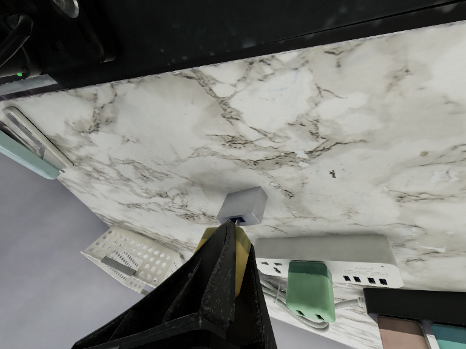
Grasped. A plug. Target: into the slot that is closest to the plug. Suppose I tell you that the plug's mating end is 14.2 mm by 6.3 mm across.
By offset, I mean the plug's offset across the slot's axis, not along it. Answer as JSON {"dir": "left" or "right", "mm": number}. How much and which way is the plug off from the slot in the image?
{"dir": "left", "mm": 3.5}
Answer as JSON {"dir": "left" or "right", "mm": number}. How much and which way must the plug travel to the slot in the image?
{"dir": "right", "mm": 3.5}
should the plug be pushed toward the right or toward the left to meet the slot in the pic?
toward the right
